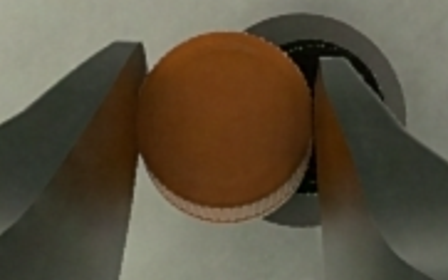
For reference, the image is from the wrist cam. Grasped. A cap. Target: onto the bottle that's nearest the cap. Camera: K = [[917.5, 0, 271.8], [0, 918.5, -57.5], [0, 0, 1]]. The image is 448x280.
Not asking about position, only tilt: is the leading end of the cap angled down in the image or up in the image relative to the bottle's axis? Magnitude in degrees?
down, 12 degrees
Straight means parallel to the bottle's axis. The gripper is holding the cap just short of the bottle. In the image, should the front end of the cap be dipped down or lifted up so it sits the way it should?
up
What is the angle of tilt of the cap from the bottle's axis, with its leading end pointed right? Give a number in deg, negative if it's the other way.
2
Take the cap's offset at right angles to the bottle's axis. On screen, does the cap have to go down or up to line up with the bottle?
Up
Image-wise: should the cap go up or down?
Up
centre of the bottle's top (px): (317, 112)
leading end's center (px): (227, 137)
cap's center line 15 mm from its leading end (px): (224, 116)
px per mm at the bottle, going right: 5.6
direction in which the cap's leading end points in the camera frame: [-0.01, 0.41, 0.91]
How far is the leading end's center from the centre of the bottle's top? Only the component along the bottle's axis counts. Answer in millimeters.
Hard to tell when looking along the axis: roughly 0 to 18 mm. A look from the side would settle it.
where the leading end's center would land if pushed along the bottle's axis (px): (227, 137)
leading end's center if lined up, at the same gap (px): (319, 112)
